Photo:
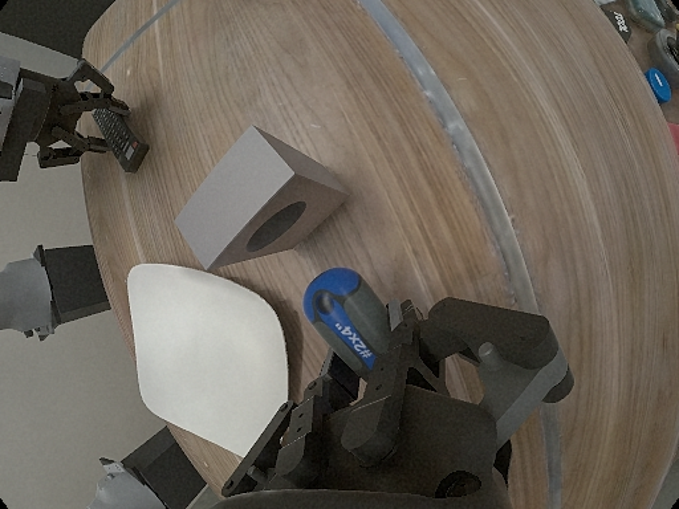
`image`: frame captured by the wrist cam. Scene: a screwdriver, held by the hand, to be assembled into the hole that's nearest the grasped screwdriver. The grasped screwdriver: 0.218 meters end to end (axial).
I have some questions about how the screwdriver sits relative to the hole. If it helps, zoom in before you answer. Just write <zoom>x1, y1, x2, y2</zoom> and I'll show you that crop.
<zoom>200, 110, 480, 390</zoom>
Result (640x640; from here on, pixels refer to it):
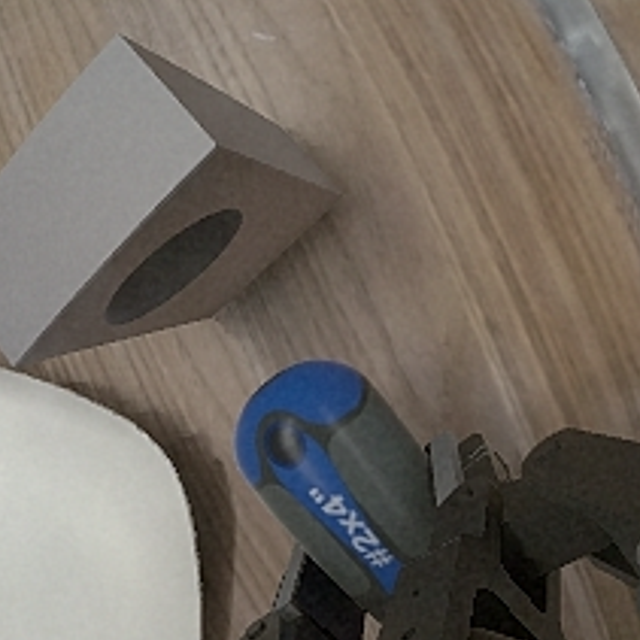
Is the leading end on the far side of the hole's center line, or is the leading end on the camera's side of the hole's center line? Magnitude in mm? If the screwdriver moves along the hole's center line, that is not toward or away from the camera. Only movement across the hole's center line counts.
Can't tell exactly from this view: probably between 10.0 mm to the camera's side and 2.0 mm to the far side. I'd look again from closer, or from another side.
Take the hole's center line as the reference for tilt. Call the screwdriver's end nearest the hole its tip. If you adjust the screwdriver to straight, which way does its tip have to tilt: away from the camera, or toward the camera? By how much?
Toward the camera, 2 degrees
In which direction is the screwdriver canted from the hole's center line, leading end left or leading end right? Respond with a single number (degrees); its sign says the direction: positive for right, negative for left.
+1
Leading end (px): (268, 380)
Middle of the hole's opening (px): (174, 269)
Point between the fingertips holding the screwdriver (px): (395, 521)
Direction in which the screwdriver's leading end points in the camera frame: [-0.62, -0.77, 0.11]
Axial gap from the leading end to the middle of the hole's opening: 36.2 mm
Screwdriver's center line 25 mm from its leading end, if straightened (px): (335, 461)
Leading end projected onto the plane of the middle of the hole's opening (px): (174, 265)
